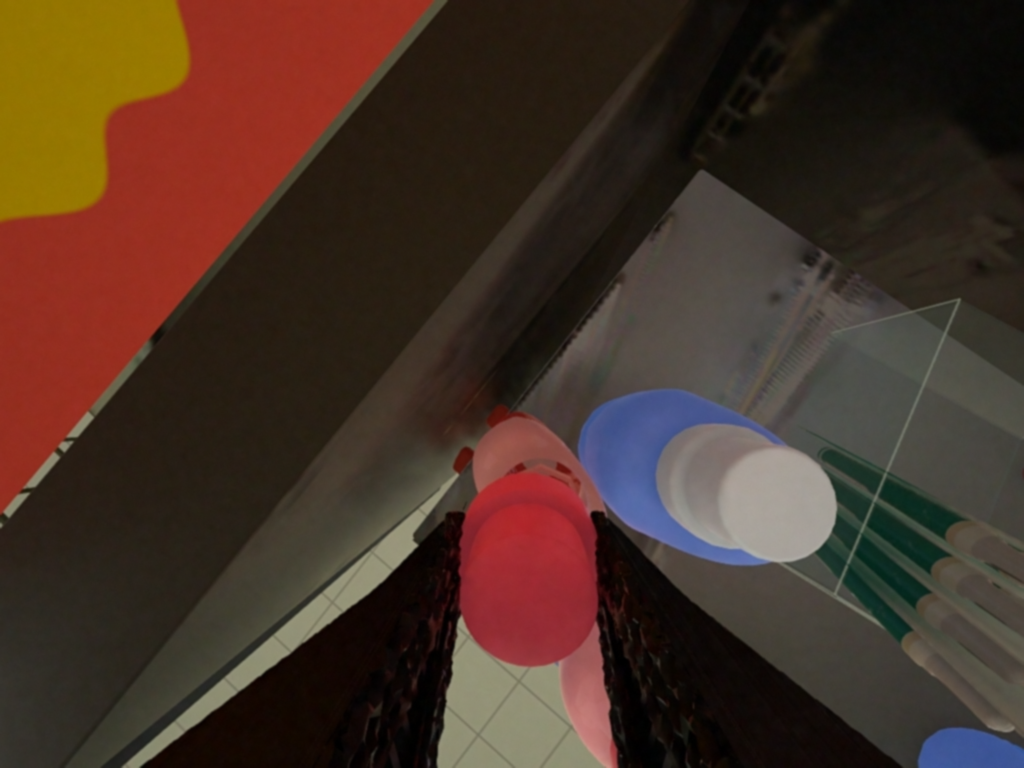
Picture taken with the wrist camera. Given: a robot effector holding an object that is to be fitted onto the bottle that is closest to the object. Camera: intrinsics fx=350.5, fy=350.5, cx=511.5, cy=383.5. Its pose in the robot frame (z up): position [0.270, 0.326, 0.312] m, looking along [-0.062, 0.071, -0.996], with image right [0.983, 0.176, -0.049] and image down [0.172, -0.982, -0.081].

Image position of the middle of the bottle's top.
(541, 511)
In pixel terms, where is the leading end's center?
(527, 538)
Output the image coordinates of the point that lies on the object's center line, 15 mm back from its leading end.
(528, 569)
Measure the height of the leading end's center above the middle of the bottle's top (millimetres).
26.5
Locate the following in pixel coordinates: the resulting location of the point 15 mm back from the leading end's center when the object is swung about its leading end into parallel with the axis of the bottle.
(527, 561)
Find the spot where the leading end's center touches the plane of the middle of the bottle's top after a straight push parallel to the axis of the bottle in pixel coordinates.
(528, 511)
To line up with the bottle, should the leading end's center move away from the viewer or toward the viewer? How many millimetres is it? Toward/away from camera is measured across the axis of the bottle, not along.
0.3 mm away
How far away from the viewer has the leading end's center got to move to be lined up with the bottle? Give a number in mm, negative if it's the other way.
0.3
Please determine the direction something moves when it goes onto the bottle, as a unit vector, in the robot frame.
[0.00, 0.00, -1.00]
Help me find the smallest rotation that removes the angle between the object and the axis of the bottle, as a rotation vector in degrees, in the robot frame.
[-7, -2, 0]
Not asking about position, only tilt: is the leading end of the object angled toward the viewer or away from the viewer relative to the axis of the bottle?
Toward
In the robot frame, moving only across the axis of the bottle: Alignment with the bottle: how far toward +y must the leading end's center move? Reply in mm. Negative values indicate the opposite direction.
0.7
